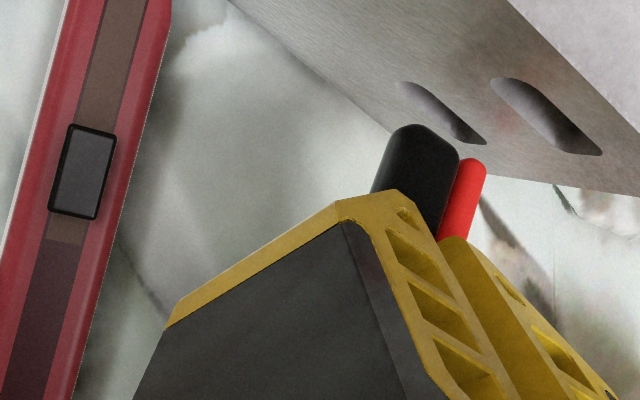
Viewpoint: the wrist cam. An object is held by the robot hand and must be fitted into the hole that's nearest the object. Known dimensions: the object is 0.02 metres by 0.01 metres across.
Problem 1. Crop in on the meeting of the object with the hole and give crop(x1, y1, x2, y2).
crop(360, 0, 600, 240)
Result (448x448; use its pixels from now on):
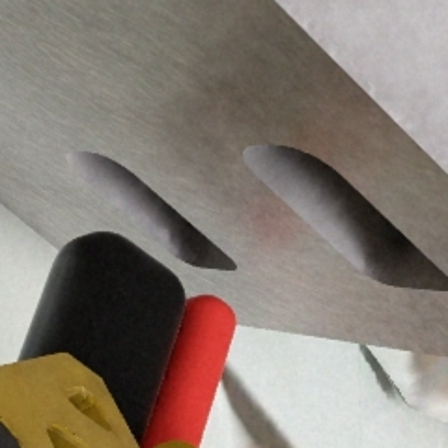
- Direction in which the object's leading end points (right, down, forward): [0.34, -0.87, 0.36]
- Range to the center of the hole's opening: 15.0 cm
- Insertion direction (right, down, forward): [0.54, -0.84, 0.13]
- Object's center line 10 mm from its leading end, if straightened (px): (102, 353)
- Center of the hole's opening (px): (148, 212)
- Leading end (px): (152, 271)
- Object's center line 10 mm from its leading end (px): (124, 355)

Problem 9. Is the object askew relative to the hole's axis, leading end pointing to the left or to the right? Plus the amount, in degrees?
12° left

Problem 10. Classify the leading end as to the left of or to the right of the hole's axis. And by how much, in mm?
3.6 mm right

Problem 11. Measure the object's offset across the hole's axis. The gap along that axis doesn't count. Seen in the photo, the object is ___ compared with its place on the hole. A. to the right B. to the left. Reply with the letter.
A

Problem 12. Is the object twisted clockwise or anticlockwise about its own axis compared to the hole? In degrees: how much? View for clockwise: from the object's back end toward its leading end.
0°
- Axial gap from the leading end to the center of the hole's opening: 5.4 mm

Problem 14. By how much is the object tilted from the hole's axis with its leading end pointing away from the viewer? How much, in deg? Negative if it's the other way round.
+13
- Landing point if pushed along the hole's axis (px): (180, 227)
